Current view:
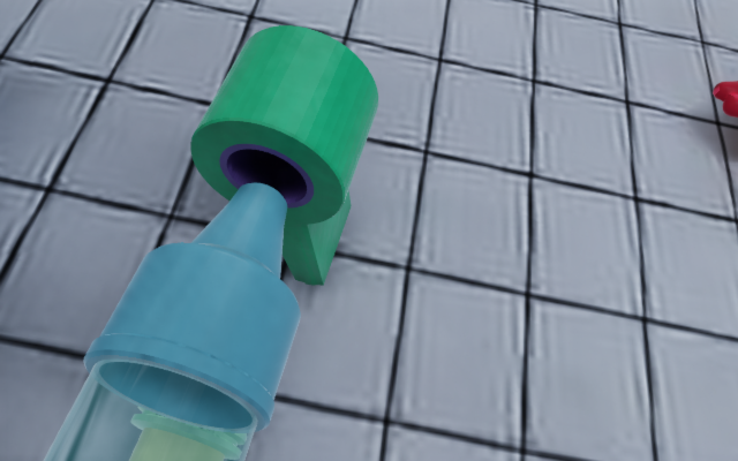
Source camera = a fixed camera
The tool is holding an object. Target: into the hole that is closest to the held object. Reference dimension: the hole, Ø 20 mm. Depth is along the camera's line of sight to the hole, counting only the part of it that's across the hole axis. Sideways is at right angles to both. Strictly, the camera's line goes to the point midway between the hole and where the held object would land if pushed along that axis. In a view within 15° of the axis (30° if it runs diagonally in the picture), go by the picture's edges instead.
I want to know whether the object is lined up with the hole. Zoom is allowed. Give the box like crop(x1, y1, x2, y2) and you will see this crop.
crop(100, 100, 450, 450)
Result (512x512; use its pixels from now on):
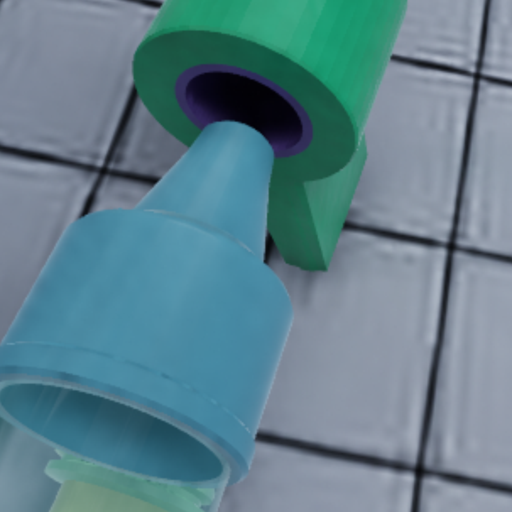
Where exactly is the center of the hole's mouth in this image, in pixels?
(243, 113)
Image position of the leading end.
(240, 141)
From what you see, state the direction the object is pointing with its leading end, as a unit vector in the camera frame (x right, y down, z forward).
[0.23, -0.79, 0.57]
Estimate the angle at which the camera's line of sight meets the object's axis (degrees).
56°
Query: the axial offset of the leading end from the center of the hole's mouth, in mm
7 mm
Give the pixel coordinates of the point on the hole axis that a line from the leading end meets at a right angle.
(227, 149)
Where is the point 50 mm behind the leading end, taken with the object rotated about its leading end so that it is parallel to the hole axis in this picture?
(98, 456)
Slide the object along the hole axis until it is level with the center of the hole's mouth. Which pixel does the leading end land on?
(256, 105)
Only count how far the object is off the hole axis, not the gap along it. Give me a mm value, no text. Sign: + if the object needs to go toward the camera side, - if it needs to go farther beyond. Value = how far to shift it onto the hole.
-4
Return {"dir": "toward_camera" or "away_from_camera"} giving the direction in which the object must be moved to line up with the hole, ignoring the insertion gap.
{"dir": "away_from_camera"}
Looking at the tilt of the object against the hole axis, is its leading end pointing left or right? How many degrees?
Left, 1°
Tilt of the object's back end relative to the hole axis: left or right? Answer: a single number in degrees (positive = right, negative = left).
1
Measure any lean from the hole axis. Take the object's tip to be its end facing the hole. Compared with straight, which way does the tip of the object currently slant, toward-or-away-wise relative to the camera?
Away from the camera
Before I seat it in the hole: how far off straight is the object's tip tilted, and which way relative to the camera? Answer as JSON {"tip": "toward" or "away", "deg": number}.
{"tip": "away", "deg": 3}
